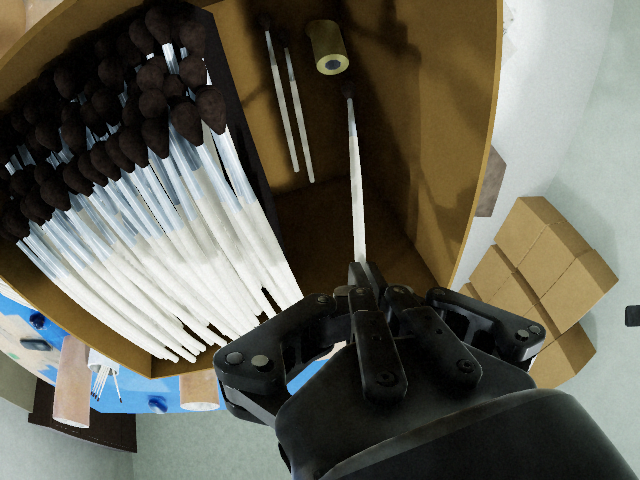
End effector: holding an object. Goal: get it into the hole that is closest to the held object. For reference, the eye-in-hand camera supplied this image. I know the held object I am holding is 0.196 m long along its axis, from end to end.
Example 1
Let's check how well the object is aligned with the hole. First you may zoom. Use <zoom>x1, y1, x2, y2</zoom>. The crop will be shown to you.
<zoom>310, 20, 410, 120</zoom>
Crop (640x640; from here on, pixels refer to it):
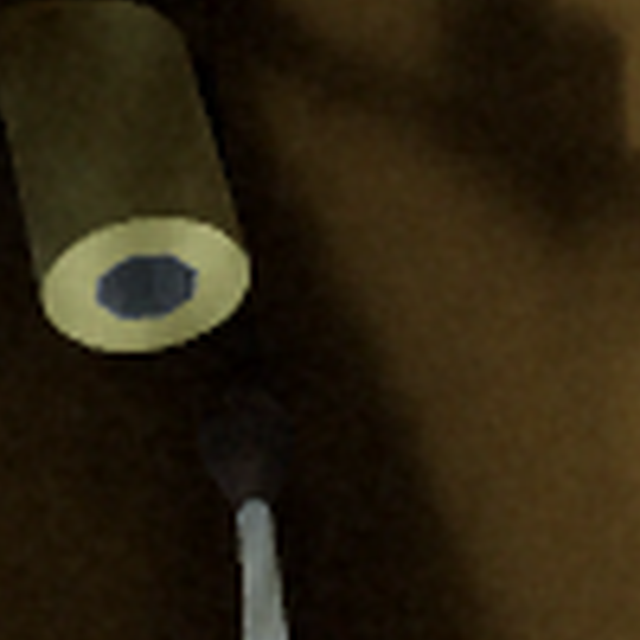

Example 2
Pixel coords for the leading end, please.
[243, 402]

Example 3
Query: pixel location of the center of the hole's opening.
[146, 287]

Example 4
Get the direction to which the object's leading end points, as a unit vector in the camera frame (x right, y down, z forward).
[-0.01, -0.97, 0.22]

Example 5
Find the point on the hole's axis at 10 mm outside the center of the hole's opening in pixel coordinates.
[158, 339]

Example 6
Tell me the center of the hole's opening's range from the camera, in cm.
25.8 cm

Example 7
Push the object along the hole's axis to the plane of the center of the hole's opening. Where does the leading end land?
[210, 275]

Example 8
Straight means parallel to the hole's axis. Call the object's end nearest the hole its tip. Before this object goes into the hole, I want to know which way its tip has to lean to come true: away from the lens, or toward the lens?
Toward the lens

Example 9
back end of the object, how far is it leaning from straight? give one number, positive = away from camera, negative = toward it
-8°

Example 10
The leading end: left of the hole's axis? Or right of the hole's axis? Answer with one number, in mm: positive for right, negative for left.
+8.9

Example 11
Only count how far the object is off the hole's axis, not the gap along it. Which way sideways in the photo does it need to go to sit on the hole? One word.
left

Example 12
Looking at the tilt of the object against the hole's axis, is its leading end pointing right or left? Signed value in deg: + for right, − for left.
+6

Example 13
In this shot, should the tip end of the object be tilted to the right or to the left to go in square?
It should be tilted to the left.

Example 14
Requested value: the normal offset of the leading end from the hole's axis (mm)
8.9 mm
